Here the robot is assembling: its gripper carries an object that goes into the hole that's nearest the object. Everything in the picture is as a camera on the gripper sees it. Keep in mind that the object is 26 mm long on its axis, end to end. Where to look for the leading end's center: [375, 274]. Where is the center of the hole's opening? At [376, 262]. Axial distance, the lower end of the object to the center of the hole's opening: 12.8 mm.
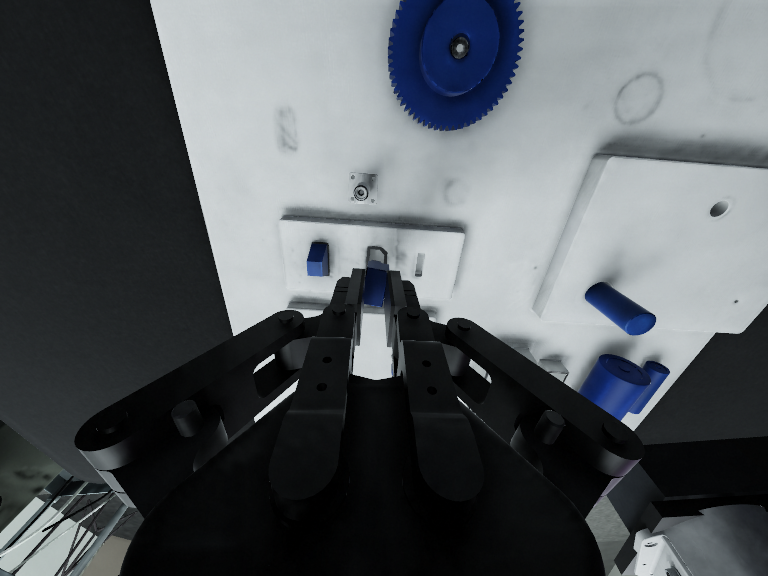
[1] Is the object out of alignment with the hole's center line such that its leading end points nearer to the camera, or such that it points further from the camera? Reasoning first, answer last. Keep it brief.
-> Leading end at [375, 274]
20 mm back along its center line: [375, 284]
If it were straight, that would be at [374, 289]
The difference has a component of 5.1 px nearer to the camera
At about 1.58 px/mm, that's 5.1 / 1.58 = 3.2 mm
Its tail end leans asin(3.2 / 20) = 9° that way, so its leading end points further from the camera
Final answer: further
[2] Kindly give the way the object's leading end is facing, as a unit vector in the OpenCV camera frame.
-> [0.00, -0.33, 0.94]
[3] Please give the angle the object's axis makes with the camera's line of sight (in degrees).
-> 17
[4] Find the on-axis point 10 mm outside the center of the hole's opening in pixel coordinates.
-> [376, 269]
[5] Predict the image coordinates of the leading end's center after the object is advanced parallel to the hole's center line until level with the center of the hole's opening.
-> [376, 266]
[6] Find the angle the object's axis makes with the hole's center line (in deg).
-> 9
